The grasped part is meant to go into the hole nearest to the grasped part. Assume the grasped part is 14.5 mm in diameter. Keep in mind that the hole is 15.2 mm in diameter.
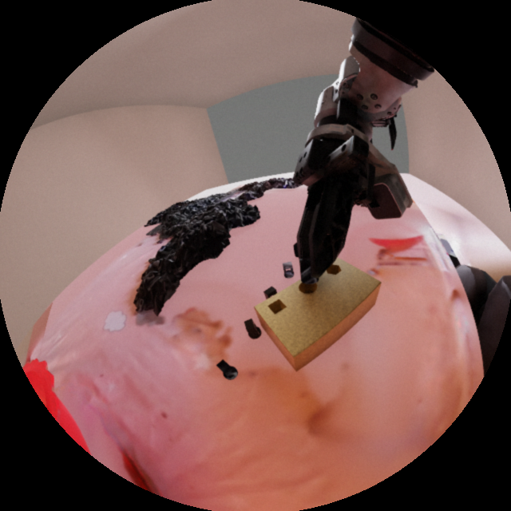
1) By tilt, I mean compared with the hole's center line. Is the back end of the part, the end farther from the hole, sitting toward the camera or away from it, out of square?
Away from it

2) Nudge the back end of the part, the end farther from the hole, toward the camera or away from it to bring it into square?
Toward the camera

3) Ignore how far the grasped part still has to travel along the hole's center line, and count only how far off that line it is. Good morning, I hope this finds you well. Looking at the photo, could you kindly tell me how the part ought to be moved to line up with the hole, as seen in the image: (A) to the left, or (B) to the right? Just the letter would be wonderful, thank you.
A
